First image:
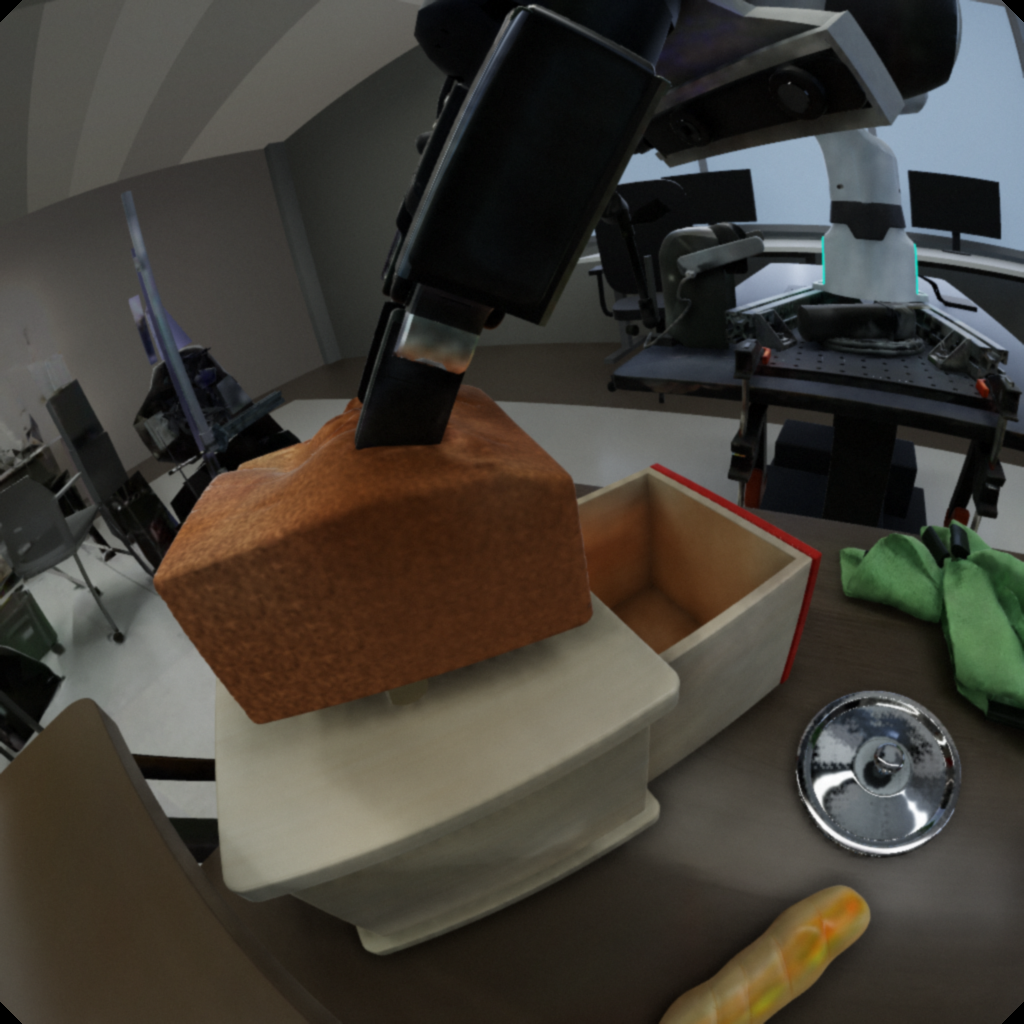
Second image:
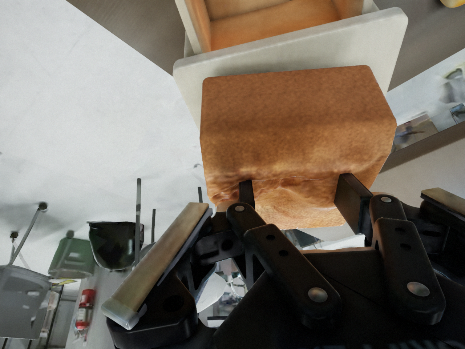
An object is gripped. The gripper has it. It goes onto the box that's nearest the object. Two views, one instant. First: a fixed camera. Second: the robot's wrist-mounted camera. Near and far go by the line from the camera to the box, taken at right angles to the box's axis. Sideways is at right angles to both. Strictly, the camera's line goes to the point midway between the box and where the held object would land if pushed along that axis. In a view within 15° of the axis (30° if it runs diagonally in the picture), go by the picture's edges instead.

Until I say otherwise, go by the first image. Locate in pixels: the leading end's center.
(402, 587)
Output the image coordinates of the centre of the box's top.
(386, 646)
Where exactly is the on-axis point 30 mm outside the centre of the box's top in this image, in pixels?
(355, 585)
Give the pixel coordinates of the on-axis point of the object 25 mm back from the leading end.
(379, 531)
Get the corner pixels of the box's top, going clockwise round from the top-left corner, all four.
(219, 609), (490, 493), (690, 682), (223, 897)
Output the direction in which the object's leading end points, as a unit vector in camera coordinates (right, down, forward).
[0.19, 0.84, 0.50]
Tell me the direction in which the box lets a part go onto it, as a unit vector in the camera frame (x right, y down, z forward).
[0.19, 0.83, 0.52]
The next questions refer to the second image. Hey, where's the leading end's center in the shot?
(278, 130)
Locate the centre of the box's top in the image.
(289, 127)
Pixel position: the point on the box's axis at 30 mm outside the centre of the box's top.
(295, 155)
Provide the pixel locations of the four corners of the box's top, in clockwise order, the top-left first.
(168, 70), (413, 12), (366, 163), (224, 186)
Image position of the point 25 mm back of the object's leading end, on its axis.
(282, 156)
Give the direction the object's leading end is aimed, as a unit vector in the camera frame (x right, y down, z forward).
[-0.04, -0.82, 0.56]
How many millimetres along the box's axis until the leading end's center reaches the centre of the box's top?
14.4 mm
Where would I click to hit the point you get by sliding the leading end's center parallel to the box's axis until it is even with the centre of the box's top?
(275, 117)
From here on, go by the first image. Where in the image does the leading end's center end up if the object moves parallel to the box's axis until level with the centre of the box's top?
(414, 615)
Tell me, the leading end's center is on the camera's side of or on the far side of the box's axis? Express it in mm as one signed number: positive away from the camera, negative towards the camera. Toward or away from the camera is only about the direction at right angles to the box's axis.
9.8
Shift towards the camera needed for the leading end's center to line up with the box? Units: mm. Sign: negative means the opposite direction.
9.8
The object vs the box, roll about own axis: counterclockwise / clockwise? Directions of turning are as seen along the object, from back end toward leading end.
Clockwise
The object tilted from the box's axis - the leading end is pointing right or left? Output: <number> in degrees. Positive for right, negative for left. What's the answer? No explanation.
-0.8
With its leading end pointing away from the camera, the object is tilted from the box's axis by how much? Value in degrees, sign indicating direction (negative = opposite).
-1.0
